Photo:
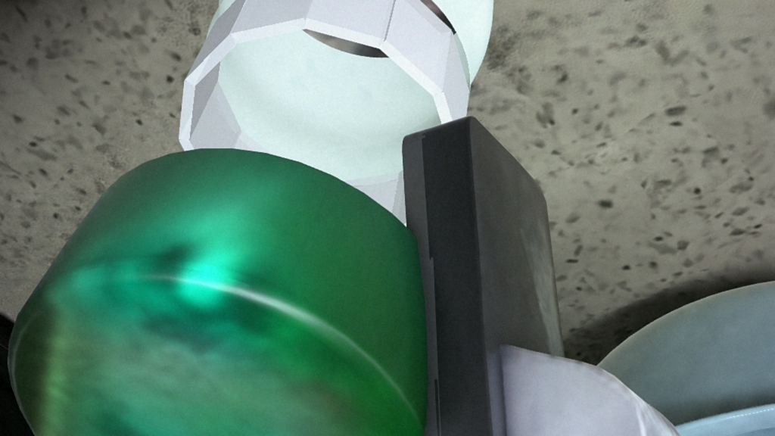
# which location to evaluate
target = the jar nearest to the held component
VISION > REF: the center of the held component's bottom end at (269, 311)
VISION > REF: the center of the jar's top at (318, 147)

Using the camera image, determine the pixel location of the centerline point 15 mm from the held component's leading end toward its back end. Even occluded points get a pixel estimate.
(220, 419)
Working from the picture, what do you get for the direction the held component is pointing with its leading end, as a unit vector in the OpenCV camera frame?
[0.21, -0.60, 0.77]
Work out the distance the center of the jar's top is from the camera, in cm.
11.8 cm
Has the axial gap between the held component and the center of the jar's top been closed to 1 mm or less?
No
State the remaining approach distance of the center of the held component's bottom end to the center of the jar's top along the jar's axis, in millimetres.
26.6 mm
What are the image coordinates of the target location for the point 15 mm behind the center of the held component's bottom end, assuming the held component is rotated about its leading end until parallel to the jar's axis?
(234, 427)
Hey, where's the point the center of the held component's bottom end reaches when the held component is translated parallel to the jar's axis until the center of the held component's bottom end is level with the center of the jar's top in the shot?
(315, 158)
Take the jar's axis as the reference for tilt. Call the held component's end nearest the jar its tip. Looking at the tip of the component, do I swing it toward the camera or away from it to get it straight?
Toward
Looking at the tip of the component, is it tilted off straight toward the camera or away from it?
Away
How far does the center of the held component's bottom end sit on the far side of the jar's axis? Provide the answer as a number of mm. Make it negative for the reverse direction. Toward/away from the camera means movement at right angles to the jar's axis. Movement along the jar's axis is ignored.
1.9
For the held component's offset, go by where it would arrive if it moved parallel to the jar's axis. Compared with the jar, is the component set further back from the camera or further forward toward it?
Further back
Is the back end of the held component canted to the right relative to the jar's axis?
No
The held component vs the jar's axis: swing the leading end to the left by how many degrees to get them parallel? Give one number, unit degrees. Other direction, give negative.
5.8
